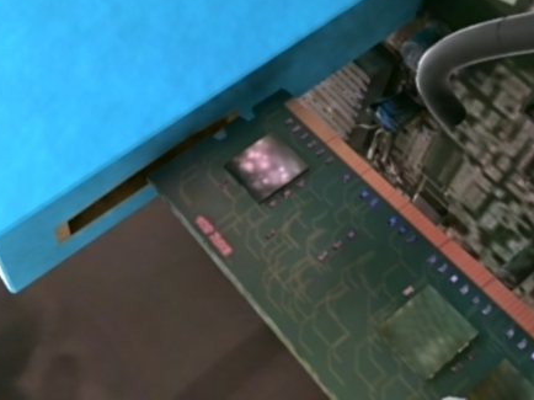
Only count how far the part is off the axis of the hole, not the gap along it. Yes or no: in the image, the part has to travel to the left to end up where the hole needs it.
Yes

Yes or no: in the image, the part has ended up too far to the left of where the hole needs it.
No

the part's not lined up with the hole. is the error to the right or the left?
to the right

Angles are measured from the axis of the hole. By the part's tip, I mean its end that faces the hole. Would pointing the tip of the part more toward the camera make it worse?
No

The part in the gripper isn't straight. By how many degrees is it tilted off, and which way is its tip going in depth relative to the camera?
7°, tip away from the camera
